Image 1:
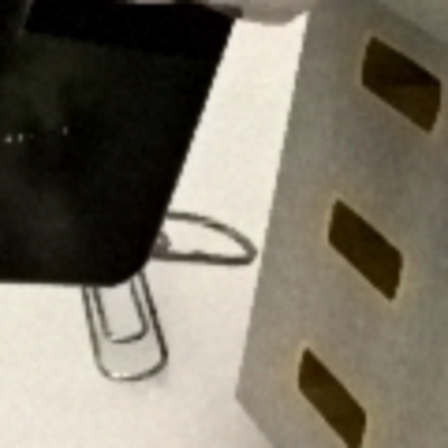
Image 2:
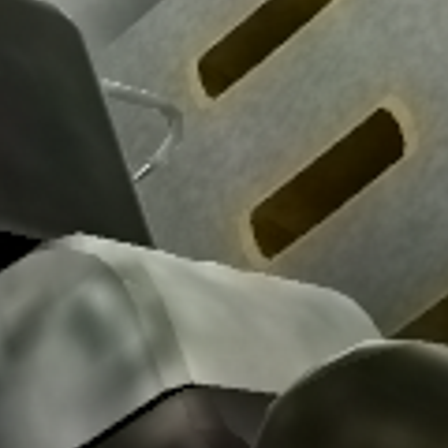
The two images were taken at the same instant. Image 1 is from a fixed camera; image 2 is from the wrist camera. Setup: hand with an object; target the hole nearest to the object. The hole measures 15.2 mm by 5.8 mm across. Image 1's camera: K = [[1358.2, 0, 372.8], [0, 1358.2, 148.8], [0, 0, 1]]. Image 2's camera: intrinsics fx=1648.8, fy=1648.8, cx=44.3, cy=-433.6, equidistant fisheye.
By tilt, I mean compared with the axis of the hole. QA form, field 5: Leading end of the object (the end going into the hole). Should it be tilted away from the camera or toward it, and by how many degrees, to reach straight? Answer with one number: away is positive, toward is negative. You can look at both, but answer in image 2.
-6.6°
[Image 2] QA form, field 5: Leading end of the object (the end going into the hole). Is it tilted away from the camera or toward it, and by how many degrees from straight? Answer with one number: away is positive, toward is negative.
6.6°
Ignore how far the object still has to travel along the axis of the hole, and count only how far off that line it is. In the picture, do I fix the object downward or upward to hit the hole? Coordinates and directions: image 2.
Fix it upward in the picture.
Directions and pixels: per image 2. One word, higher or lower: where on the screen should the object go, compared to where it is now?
higher
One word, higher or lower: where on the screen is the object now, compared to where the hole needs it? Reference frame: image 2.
lower
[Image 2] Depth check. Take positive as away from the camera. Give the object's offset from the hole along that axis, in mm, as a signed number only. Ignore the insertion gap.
-1.2
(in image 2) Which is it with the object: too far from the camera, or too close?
Too close to the camera, 1.2 mm.
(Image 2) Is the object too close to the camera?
Yes.
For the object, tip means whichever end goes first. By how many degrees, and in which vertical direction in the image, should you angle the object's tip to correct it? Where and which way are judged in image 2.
11.4° down
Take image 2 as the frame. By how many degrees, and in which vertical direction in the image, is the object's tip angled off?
11.4° up
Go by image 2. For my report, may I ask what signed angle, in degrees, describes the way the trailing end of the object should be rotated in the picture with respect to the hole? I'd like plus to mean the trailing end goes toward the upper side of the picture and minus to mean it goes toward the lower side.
+11.4°
